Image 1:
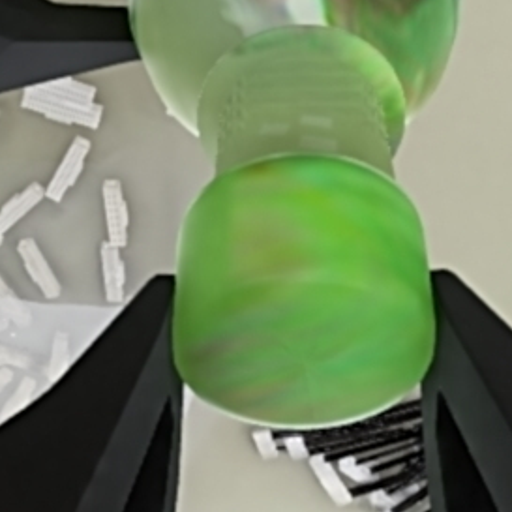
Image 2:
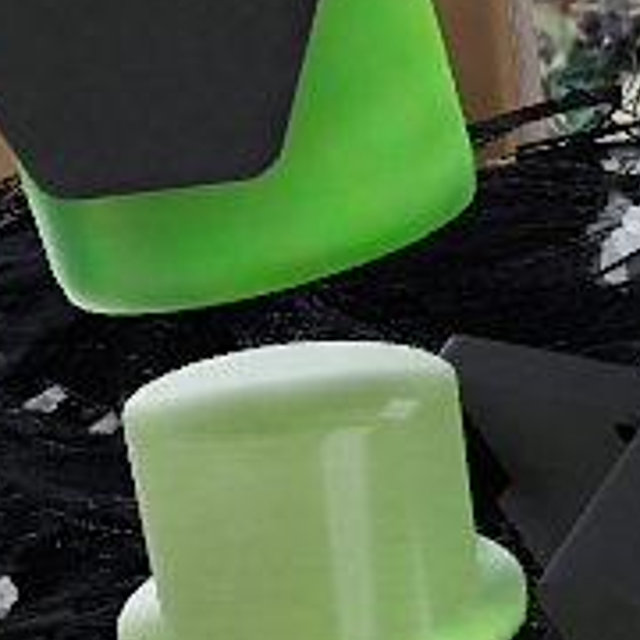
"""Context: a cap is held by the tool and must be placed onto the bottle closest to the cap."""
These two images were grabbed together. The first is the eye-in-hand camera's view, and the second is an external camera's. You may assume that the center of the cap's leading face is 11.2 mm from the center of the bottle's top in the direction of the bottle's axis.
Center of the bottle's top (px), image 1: (304, 189)
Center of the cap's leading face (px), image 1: (300, 240)
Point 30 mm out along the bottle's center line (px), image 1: (308, 347)
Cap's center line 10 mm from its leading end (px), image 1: (302, 301)
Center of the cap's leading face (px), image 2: (270, 236)
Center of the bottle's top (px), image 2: (289, 391)
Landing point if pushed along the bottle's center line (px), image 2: (292, 388)
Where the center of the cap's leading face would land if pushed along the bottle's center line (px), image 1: (299, 188)
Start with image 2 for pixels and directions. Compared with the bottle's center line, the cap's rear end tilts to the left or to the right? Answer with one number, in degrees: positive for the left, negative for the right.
8
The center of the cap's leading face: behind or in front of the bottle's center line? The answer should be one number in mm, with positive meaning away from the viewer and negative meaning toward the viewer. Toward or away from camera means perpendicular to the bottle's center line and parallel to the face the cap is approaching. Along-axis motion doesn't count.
0.6
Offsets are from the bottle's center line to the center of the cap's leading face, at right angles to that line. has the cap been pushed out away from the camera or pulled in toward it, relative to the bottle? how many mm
pushed out away from the camera, 0.6 mm
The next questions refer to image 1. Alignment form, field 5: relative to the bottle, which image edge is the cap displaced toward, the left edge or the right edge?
Left edge
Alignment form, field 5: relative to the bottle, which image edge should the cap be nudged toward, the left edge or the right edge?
Right edge
